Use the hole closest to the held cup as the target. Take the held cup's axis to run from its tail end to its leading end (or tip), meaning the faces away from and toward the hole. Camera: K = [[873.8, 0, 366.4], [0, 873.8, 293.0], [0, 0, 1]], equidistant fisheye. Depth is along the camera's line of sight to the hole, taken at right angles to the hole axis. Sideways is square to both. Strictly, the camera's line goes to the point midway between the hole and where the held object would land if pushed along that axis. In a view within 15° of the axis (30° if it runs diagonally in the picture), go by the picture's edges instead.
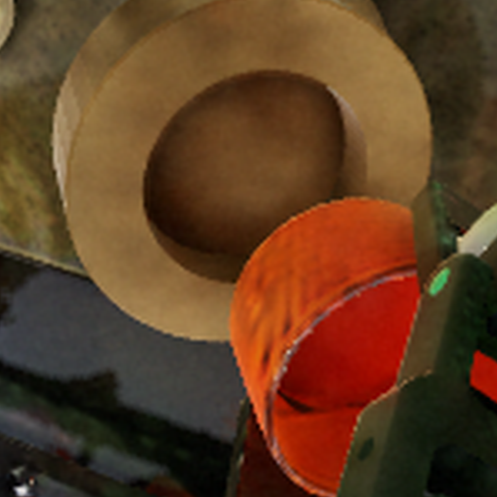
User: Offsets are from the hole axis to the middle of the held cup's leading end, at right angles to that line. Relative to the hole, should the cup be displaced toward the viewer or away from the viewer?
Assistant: Toward the viewer
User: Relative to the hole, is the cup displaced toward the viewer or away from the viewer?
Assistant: Away from the viewer
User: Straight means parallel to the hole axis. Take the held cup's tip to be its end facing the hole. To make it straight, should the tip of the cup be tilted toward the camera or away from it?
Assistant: The tip should be tilted 4° toward the camera.
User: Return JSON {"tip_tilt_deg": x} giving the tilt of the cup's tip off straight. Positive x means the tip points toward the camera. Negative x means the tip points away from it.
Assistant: {"tip_tilt_deg": -4}
